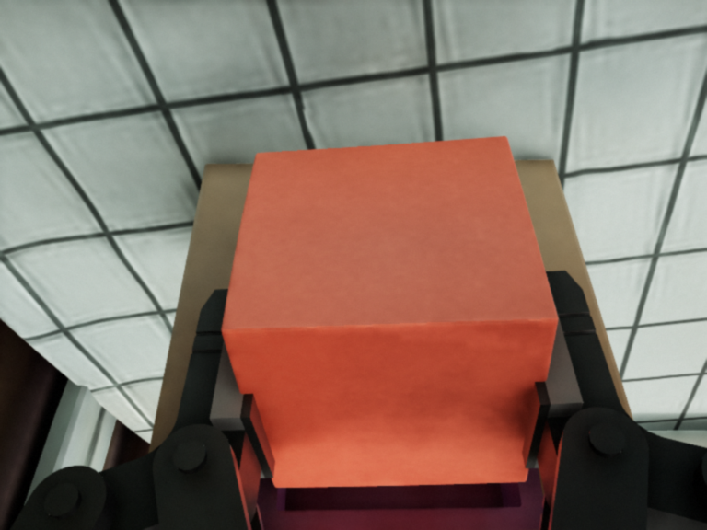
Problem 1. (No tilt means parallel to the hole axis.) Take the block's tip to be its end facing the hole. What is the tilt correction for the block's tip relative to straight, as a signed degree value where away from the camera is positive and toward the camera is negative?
+6°
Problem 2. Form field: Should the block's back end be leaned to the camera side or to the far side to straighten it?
The back end should be leaned 6° to the camera side.
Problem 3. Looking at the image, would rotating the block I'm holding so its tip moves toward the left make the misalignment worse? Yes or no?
No
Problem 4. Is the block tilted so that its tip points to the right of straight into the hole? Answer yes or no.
yes
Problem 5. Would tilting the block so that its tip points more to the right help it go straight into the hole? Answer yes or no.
no
